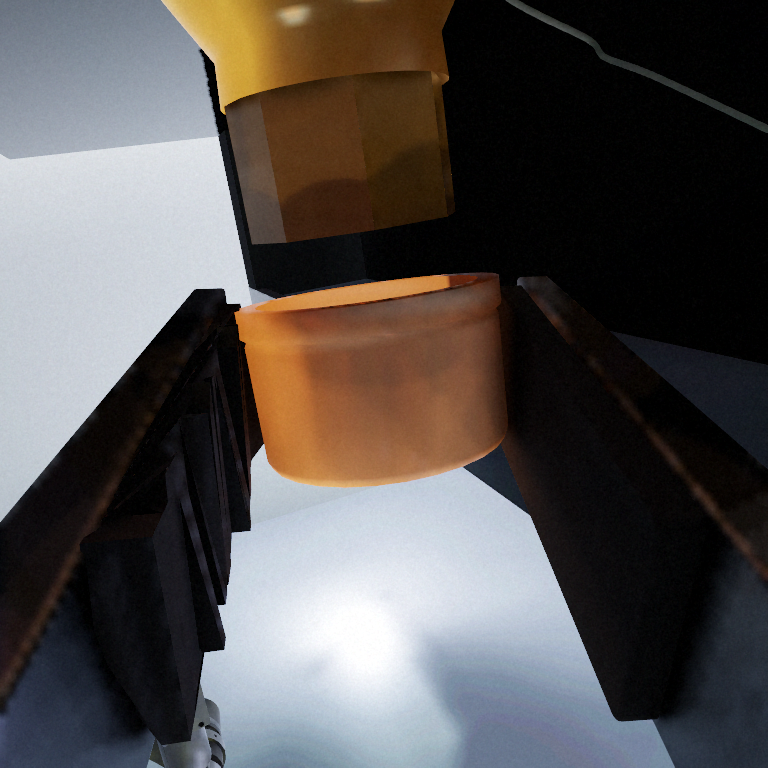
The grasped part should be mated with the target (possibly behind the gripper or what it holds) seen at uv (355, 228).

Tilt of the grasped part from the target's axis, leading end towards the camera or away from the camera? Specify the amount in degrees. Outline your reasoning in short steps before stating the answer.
Leading end at (366, 291)
10 mm back along its center line: (377, 373)
If it were straight, that would be at (378, 372)
The difference has a component of 1.7 px towards the camera
At about 2.22 px/mm, that's 1.7 / 2.22 = 0.8 mm
Its back end leans asin(0.8 / 10) = 5° that way, so its leading end points away from the camera
=> Away, 5°
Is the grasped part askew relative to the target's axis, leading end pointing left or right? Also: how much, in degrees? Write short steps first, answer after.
Leading end at (366, 291)
10 mm back along its center line: (377, 373)
If it were straight, that would be at (378, 372)
The difference has a component of 0.7 px left
At about 8.19 px/mm, that's 0.7 / 8.19 = 0.1 mm
Its back end leans asin(0.1 / 10) = 1° that way, so its leading end points right
=> Right, 1°
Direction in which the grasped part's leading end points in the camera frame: [-0.14, -0.97, -0.22]
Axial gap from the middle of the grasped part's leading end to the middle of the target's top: 7.0 mm
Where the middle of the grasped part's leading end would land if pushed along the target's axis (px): (357, 231)
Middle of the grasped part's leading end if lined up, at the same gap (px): (364, 284)
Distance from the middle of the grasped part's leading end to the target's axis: 6.0 mm
